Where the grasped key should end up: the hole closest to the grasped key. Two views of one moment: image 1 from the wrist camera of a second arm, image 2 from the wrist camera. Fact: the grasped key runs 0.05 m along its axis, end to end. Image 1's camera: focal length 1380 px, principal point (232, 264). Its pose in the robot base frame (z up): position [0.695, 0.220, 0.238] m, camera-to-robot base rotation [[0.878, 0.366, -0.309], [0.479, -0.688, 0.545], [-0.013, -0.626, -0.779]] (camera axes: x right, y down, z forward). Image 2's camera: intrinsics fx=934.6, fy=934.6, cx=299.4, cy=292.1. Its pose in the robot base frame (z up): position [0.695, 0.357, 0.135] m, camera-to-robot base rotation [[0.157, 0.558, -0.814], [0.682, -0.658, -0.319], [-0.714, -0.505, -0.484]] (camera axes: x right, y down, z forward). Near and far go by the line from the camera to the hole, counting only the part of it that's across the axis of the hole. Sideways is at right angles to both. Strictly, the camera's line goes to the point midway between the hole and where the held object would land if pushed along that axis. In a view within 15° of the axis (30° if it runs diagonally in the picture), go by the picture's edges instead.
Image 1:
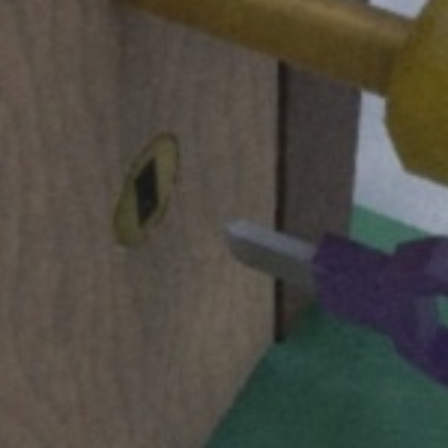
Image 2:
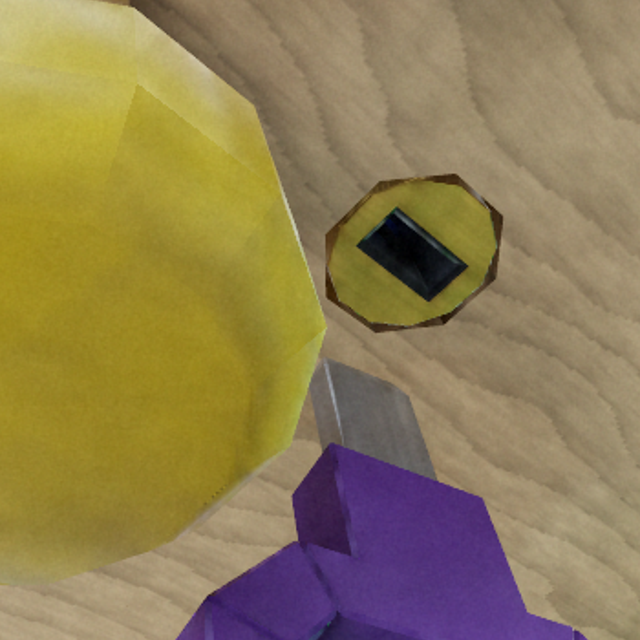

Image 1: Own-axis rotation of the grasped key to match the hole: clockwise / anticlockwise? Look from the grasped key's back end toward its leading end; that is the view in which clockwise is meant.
Clockwise
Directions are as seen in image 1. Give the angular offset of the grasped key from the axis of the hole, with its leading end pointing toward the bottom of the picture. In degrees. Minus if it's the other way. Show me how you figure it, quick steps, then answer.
Leading end at (226, 236)
30 mm back along its center line: (422, 308)
If it were straight, that would be at (420, 318)
The difference has a component of 9.8 px toward the top of the picture
At about 7.39 px/mm, that's 9.8 / 7.39 = 1.3 mm
Its back end leans asin(1.3 / 30) = 2° that way, so its leading end points toward the bottom of the picture
So: 2
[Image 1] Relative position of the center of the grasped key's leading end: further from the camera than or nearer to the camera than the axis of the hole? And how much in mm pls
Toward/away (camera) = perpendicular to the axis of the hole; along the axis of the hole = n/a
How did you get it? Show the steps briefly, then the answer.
Image 1: leading end at (226, 236), hole at (146, 192)
Image 2: leading end at (355, 375), hole at (412, 257)
Let g be the gap along the axis, d the offset away from image 1's camera, and s the offset downward in image 1
s ≈ 1.4 mm
In image 1 it looks 12.8 mm out along the axis: 0.93 g + 0.37 d = 12.8
In image 2 it looks -9.2 mm across the axis (right is positive): 0.84 d - 0.55 s = -9.2
Solving: g = 17.8 mm, d = -10.0 mm
So: Nearer, 10.0 mm
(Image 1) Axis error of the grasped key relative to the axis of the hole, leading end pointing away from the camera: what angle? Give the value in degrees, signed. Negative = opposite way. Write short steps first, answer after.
If it were straight, the grasped key would be seen about 72° from end-on
It's seen about 69° from end-on
Its back end leans 72 - 69 = 3° nearer to the camera, so its leading end points further from the camera
So: 3
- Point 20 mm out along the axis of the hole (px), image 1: (262, 241)
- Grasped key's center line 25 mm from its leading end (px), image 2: (417, 600)
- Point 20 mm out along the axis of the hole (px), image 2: (472, 377)
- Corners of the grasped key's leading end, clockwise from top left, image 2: (321, 349), (400, 381), (386, 399), (308, 368)
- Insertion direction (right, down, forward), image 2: [-0.17, -0.57, 0.81]
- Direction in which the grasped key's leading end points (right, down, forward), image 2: [-0.12, -0.53, 0.84]
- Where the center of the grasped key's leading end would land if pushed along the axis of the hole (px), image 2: (318, 266)
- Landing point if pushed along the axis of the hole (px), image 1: (119, 191)
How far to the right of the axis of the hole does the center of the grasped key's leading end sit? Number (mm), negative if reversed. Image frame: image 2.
-9.5
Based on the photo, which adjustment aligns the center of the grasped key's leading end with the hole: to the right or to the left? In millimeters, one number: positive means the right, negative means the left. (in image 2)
9.5
